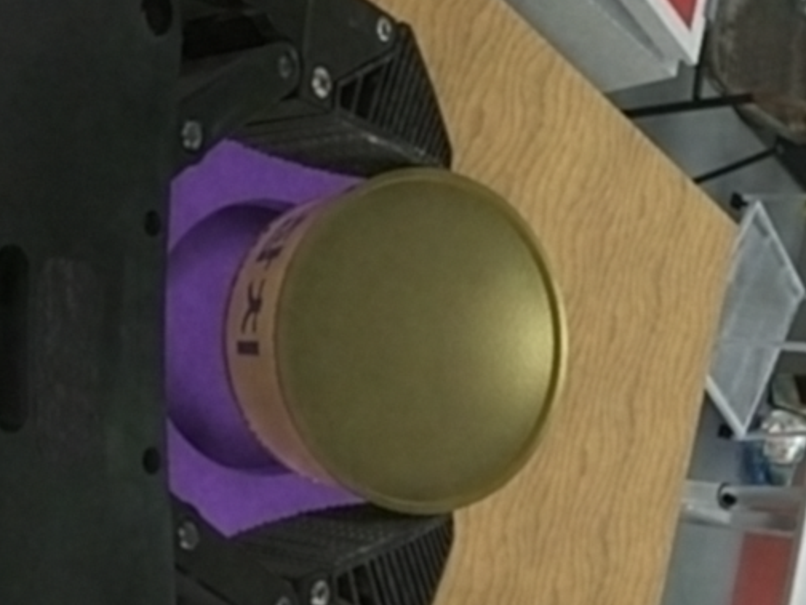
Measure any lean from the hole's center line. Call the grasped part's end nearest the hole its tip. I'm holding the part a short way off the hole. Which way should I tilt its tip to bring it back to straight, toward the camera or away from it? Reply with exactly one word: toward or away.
toward

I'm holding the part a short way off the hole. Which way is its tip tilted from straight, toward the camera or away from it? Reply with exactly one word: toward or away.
away

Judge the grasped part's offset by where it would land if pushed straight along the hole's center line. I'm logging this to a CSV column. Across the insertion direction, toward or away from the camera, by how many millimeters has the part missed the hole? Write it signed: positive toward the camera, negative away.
-8.6

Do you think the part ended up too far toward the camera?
No
